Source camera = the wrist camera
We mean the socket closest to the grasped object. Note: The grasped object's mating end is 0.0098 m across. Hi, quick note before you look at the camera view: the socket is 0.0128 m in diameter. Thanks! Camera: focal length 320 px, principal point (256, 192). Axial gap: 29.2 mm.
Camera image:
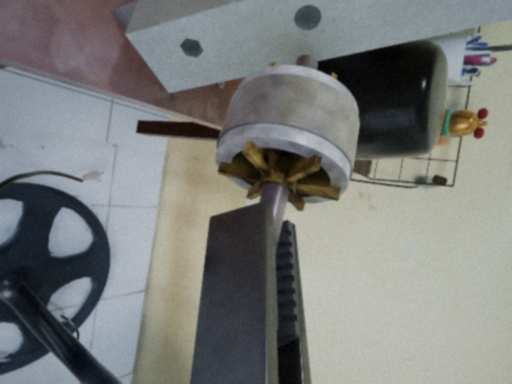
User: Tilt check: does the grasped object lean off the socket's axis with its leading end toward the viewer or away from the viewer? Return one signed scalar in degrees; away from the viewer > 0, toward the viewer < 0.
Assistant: -4
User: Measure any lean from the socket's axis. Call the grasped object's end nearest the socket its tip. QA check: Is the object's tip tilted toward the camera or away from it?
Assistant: The tip is tilted 4° toward the camera.
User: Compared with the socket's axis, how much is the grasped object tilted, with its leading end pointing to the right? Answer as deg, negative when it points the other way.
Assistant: 11
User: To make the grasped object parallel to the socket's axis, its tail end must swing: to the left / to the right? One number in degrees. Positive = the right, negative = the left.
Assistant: 11
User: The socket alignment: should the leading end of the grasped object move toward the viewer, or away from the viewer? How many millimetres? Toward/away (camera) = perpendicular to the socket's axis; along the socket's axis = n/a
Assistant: Toward, 2.0 mm
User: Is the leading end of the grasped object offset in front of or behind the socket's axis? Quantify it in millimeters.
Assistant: Behind, 2.0 mm
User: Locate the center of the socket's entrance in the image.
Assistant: (307, 18)
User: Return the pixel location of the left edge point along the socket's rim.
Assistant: (294, 19)
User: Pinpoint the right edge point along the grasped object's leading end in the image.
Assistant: (318, 64)
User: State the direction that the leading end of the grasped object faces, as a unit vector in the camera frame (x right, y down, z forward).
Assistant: [0.24, -0.89, 0.38]
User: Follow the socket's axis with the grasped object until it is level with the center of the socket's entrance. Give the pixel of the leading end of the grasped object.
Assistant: (306, 22)
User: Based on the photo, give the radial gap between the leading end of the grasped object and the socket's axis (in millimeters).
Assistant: 2.1 mm
